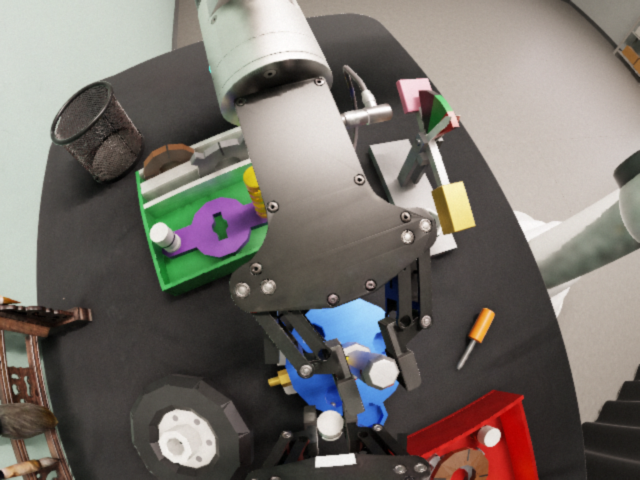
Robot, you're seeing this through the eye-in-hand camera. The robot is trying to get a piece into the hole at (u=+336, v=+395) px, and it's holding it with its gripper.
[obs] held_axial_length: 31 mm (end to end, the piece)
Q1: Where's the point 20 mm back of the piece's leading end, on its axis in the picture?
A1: (330, 425)
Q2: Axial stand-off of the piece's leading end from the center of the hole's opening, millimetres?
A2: Unclear when looking along the axis: probably 12 to 37 mm. A look from the side would settle it.
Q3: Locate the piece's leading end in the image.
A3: (330, 430)
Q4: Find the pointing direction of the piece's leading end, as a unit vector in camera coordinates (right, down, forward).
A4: [0.04, 0.72, 0.70]
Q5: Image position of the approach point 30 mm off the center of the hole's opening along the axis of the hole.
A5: (339, 403)
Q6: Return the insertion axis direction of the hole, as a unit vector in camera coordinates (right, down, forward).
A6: [-0.02, 0.33, 0.94]
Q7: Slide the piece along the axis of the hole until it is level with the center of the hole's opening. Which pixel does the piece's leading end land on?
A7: (329, 424)
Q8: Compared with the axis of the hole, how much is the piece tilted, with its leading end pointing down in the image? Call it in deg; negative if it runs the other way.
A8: 26
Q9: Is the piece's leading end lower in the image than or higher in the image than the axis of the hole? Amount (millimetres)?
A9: 24.6 mm lower
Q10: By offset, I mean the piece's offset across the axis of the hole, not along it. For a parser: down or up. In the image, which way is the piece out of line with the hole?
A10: down
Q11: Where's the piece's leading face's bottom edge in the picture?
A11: (330, 441)
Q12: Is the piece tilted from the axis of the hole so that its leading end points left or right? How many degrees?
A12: 3° right
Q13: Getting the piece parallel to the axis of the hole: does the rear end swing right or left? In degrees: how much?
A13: 3° right
